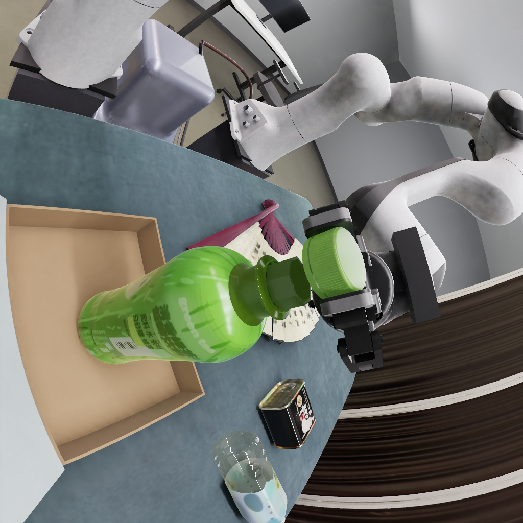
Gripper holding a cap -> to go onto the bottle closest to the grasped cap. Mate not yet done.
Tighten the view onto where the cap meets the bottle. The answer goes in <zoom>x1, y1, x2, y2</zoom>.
<zoom>250, 230, 370, 350</zoom>
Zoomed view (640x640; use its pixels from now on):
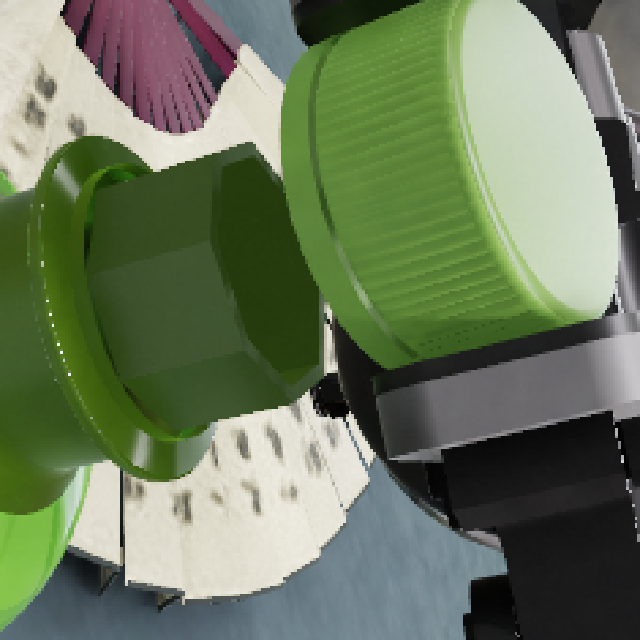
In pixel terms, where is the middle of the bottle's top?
(273, 268)
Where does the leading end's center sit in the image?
(384, 207)
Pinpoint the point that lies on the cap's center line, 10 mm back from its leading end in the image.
(484, 172)
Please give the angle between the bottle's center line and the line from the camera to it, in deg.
69
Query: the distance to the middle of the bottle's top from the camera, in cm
12.7 cm
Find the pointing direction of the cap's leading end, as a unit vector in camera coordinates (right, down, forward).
[-0.70, 0.30, 0.64]
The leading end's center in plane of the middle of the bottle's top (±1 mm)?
no
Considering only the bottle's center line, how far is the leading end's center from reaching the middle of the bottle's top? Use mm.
12 mm
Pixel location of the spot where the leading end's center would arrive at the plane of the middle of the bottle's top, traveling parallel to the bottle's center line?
(257, 243)
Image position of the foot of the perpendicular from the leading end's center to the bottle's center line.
(397, 232)
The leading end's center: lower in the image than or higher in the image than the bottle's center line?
higher
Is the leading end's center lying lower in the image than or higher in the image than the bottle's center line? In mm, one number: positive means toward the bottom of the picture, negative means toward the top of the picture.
-2
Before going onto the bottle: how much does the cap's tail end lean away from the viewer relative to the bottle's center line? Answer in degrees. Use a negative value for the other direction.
-12
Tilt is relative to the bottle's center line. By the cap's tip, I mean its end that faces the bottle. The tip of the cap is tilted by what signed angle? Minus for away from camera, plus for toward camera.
-12°
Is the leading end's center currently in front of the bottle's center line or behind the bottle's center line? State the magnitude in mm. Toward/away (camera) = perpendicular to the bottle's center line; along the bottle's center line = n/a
2 mm in front
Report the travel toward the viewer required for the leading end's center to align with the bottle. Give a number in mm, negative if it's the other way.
-2
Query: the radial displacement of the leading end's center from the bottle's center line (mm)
3
